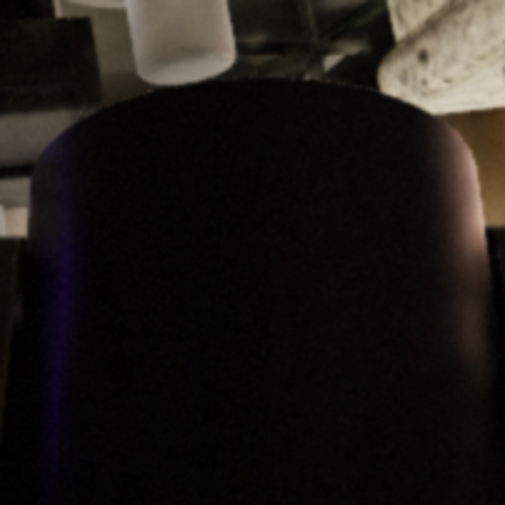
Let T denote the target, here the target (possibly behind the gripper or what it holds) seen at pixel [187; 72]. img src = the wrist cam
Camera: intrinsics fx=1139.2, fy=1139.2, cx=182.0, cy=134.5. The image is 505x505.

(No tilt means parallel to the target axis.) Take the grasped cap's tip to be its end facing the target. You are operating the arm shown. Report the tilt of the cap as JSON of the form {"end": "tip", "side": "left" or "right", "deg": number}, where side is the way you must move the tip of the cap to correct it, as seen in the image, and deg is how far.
{"end": "tip", "side": "left", "deg": 8}

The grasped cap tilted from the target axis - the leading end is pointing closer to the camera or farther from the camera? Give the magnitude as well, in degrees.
farther, 18°

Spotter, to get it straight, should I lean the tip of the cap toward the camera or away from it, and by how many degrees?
Toward the camera, 18°

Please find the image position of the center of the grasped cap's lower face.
(251, 194)

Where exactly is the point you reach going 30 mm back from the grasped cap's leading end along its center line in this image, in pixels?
(261, 452)

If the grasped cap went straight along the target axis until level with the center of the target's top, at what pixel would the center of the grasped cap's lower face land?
(227, 66)
